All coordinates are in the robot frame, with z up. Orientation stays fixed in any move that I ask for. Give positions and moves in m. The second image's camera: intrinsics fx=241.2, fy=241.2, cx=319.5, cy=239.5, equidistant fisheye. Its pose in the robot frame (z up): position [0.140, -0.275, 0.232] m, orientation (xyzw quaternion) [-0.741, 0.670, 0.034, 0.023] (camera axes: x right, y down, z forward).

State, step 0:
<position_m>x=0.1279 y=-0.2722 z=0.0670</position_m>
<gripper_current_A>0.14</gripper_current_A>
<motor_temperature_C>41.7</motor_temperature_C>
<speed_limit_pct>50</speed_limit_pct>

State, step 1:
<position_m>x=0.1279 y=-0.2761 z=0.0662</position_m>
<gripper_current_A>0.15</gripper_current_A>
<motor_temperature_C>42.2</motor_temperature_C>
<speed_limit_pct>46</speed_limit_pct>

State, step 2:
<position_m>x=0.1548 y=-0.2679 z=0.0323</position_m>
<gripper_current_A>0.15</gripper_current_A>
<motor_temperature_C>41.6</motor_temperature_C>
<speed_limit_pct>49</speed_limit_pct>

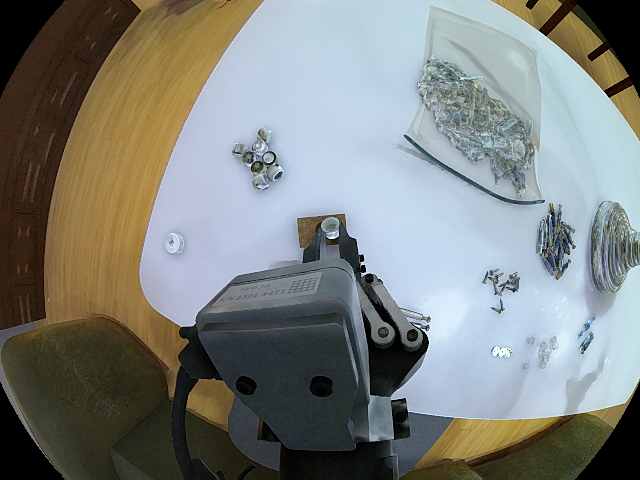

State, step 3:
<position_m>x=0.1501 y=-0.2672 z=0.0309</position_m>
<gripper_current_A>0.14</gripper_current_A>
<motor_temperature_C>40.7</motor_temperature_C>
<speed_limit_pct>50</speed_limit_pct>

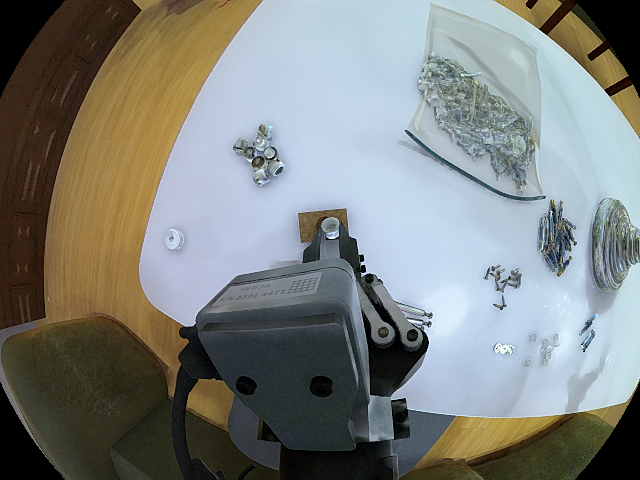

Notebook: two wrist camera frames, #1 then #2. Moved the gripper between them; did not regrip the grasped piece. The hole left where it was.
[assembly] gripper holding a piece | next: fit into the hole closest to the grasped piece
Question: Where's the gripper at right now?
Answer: x=0.1501 y=-0.2672 z=0.0309
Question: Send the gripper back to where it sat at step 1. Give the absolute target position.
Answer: x=0.1279 y=-0.2761 z=0.0662
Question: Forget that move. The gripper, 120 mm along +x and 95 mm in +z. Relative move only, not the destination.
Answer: x=0.1200 y=0.0000 z=0.0950
